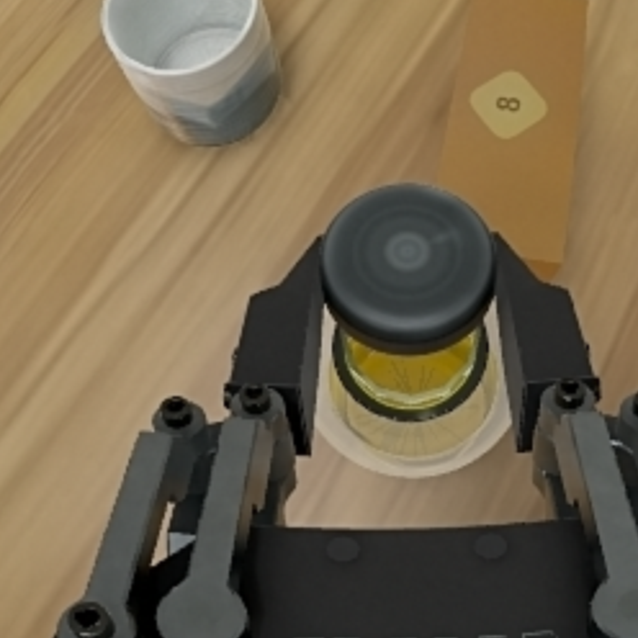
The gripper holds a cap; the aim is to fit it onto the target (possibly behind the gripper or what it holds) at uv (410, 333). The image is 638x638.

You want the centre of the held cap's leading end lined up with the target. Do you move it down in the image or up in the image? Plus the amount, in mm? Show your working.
Bottom at (408, 277), target at (410, 333)
Gap along the axis ≈ 19.1 mm
Pushed straight on, it lands at (409, 295)
Its miss has a component of 38.0 px up in the image
Scale that way ≈ 3.74 px/mm
Offset = 38.0 / 3.74 = 10.2 mm
=> Down, 10.2 mm
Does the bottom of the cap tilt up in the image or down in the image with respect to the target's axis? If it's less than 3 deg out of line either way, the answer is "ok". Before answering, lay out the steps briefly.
Bottom at (408, 277)
10 mm back along its center line: (407, 258)
If it were straight, that would be at (407, 266)
The difference has a component of 8.4 px up in the image
At about 4.24 px/mm, that's 8.4 / 4.24 = 2.0 mm
Its upper end leans asin(2.0 / 10) = 12° that way, so its bottom points down in the image
=> Down
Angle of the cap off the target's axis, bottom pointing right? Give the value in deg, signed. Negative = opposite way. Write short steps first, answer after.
Bottom at (408, 277)
10 mm back along its center line: (407, 258)
If it were straight, that would be at (407, 266)
The difference has a component of 0.1 px left
At about 4.5 px/mm, that's 0.1 / 4.5 = 0.0 mm
Its upper end leans asin(0.0 / 10) = 0° that way
=> 0
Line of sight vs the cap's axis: 26 deg
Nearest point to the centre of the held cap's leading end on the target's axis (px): (409, 319)
